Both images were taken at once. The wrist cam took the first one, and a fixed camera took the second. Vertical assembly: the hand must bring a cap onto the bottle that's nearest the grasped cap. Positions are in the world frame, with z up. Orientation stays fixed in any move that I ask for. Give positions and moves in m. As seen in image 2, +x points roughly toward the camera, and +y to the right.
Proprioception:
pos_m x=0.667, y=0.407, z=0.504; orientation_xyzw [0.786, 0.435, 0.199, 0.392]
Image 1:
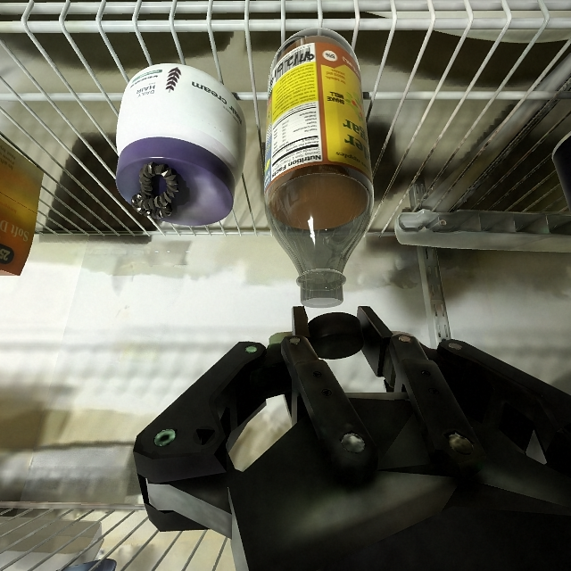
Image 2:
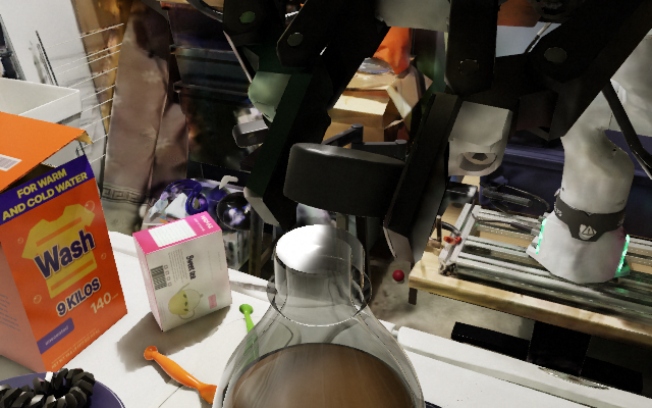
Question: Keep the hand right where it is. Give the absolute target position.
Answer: x=0.667, y=0.407, z=0.504

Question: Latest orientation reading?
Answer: [0.786, 0.435, 0.199, 0.392]
